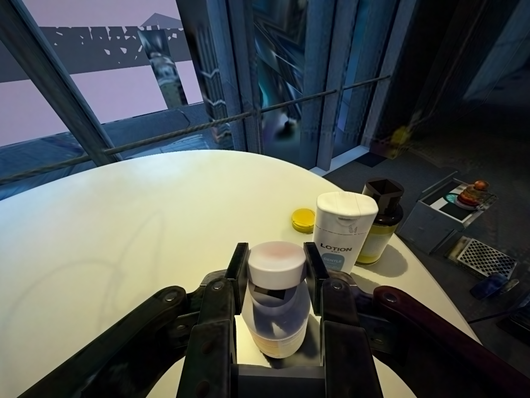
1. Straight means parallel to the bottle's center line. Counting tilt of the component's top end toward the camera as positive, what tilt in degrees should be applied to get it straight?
29°
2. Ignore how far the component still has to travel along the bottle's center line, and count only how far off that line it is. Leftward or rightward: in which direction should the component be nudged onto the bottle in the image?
Leftward
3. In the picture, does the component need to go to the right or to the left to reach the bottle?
It needs to go to the left.
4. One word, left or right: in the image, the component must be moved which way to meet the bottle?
left
